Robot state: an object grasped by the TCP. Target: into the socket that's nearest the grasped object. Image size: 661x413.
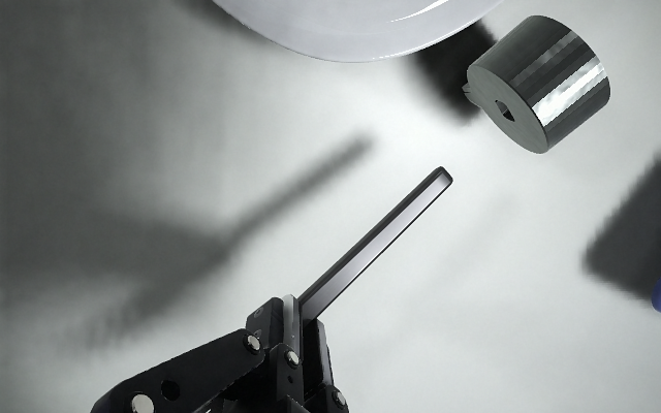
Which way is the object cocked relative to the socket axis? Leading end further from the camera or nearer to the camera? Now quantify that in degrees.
Further, 8.6 degrees

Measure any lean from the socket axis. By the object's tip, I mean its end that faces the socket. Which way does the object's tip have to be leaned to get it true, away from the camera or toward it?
Toward

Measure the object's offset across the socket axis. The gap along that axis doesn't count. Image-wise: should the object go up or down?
Up

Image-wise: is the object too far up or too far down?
Too far down

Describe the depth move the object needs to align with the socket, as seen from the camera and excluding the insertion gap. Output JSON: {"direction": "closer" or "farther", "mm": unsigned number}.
{"direction": "farther", "mm": 7.7}

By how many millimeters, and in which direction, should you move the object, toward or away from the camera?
7.7 mm away from the camera

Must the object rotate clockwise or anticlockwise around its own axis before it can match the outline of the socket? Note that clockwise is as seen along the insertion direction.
Clockwise

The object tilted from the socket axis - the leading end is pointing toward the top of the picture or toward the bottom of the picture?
Up

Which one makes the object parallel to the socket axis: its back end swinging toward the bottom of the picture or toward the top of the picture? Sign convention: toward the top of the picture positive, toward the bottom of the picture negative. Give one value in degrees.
+4.6

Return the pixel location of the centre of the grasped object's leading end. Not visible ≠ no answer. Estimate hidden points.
[447, 172]

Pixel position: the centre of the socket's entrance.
[504, 110]

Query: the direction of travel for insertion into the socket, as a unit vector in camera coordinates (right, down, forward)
[0.76, -0.64, -0.12]

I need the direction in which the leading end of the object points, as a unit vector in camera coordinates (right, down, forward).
[0.72, -0.69, 0.03]

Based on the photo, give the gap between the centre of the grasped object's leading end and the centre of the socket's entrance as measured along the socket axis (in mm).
37.6 mm

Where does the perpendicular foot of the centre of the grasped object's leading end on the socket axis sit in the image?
[438, 165]

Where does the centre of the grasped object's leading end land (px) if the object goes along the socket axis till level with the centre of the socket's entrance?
[516, 115]

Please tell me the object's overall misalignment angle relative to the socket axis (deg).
9.7 degrees
